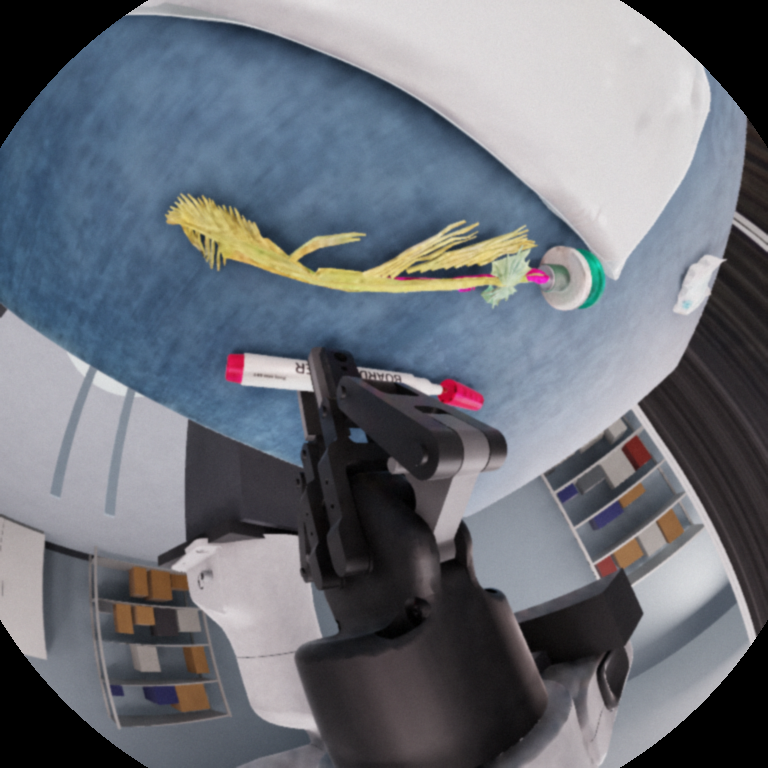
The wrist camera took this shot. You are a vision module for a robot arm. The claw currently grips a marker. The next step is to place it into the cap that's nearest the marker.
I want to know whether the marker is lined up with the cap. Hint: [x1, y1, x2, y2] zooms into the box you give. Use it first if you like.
[400, 340, 500, 440]
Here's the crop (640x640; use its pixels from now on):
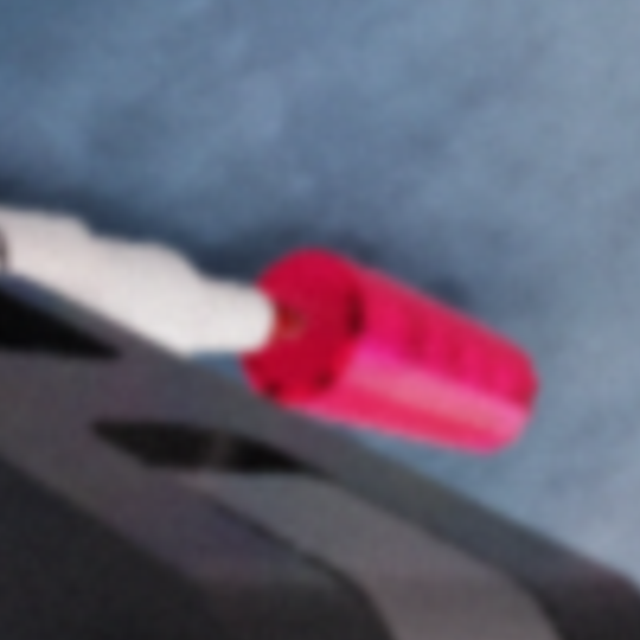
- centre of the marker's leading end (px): (302, 324)
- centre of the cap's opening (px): (299, 326)
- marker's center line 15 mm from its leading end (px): (193, 313)
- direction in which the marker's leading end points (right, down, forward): [0.85, 0.09, 0.51]
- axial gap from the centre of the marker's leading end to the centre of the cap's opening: 0 mm
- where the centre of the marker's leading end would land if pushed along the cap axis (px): (303, 325)
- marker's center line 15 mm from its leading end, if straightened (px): (213, 292)
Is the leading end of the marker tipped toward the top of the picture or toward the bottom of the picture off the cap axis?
up
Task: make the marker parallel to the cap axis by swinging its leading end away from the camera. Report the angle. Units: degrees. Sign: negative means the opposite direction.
+7
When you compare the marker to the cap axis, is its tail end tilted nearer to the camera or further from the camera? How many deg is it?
7° further
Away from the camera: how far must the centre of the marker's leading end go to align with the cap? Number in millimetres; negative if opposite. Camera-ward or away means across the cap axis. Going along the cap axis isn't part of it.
+1
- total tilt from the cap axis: 13°
